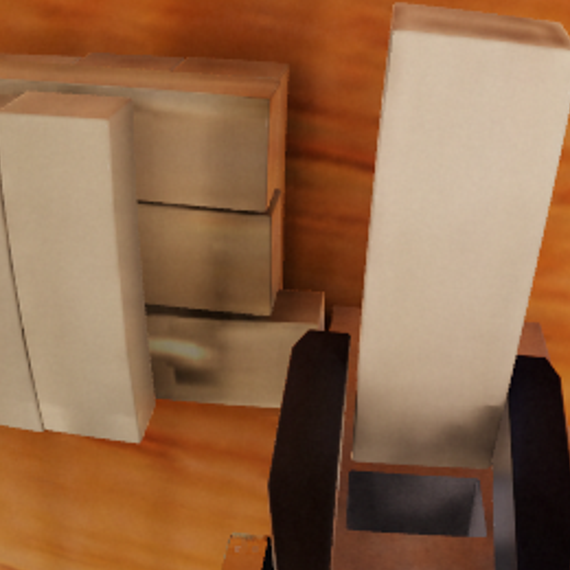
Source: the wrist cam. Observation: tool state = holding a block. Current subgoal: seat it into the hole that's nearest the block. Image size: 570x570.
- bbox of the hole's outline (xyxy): [345, 469, 487, 537]
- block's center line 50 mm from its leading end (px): x=457, y=191
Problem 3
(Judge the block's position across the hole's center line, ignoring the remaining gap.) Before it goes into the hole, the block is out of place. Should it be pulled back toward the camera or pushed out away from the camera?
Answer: Pulled back
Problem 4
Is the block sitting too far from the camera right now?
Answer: Yes
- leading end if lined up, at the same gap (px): x=423, y=450
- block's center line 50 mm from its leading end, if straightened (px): x=456, y=179
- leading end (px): x=420, y=437
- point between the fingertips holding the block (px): x=426, y=384
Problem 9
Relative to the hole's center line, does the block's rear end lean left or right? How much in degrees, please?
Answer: 0°
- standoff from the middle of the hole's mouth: 13.6 mm
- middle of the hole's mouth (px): x=415, y=503
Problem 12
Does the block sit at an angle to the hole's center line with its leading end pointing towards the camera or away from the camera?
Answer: away
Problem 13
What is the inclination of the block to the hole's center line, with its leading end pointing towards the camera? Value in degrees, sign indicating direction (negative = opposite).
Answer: -5
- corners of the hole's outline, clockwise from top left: x=349, y=469, x=479, y=478, x=487, y=537, x=345, y=529
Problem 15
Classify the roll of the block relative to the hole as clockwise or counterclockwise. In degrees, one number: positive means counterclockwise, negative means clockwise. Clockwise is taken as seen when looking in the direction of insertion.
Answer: +1
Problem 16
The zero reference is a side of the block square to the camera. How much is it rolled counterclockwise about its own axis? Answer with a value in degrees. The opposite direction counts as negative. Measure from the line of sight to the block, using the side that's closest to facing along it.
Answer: +7
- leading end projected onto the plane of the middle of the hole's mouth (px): x=413, y=490
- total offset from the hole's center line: 3.5 mm
